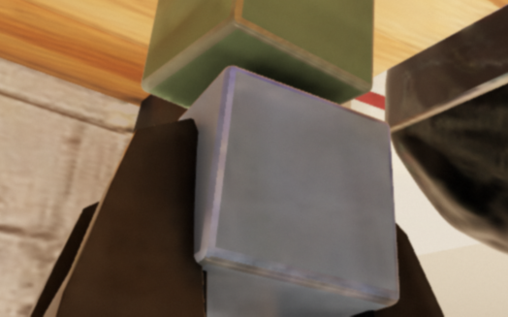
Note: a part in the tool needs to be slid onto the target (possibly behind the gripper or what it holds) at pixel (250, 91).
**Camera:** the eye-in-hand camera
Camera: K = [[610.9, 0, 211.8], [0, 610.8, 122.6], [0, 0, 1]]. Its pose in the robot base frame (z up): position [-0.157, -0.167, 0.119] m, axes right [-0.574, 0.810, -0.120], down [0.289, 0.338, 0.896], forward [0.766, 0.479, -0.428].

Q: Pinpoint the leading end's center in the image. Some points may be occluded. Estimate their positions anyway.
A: [263, 134]
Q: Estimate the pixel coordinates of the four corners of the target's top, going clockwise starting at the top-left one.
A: [135, 89], [235, 20], [375, 94], [261, 142]
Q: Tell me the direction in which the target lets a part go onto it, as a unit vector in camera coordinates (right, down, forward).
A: [0.12, -0.90, 0.43]
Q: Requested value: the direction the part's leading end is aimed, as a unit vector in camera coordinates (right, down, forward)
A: [0.06, -0.84, 0.53]
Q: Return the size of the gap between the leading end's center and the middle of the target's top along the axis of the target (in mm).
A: 7.9
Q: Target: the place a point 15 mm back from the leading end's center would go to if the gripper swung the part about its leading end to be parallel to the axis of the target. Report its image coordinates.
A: [255, 222]
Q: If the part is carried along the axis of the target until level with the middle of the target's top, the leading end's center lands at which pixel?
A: [267, 92]
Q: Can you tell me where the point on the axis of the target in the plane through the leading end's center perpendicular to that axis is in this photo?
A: [246, 133]
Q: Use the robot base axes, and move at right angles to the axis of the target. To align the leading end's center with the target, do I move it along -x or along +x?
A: +x
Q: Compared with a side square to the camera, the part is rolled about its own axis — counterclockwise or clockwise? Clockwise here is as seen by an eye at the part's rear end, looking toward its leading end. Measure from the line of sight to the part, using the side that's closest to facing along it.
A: Clockwise
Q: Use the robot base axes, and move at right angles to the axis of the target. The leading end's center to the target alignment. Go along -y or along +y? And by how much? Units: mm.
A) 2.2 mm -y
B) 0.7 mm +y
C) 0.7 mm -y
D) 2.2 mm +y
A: A
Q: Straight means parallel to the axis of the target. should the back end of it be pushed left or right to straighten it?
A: left
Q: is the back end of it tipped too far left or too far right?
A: right
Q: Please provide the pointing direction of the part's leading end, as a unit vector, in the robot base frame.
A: [0.13, 0.02, -0.99]
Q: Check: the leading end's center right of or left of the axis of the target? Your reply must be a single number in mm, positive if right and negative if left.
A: 2.9
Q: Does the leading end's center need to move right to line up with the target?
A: No
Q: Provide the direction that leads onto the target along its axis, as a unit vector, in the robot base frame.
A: [0.00, 0.00, -1.00]
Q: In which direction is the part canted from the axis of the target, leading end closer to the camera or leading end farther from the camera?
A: Farther
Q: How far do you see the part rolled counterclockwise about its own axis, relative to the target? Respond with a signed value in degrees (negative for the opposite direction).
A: 9
